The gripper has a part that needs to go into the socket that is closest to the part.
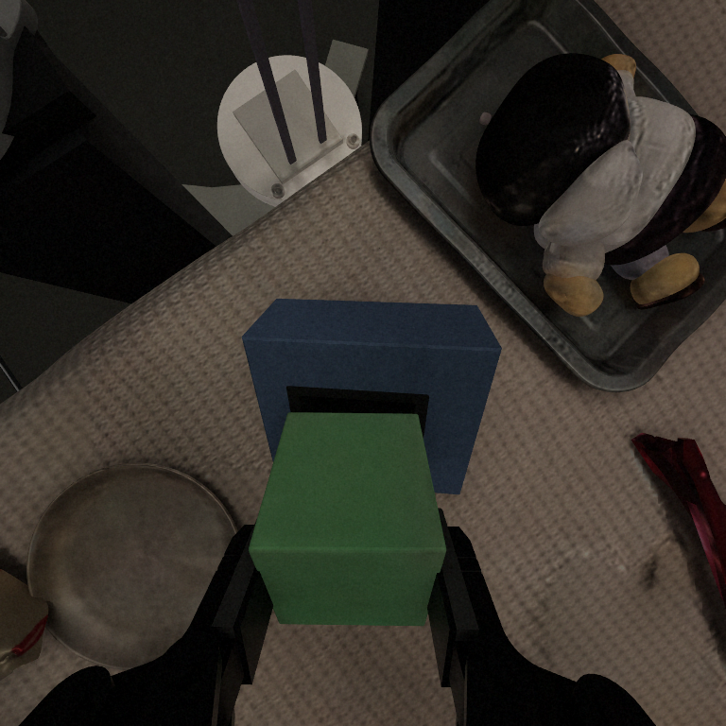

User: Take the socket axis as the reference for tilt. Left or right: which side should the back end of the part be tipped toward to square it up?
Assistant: Left

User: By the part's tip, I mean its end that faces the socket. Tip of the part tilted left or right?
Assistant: Left

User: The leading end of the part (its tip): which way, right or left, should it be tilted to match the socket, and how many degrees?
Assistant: Right, 4°

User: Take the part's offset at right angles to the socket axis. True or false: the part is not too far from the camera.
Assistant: True

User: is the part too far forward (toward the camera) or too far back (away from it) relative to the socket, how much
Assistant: too far forward, 7 mm

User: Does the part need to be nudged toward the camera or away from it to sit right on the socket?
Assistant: Away from it
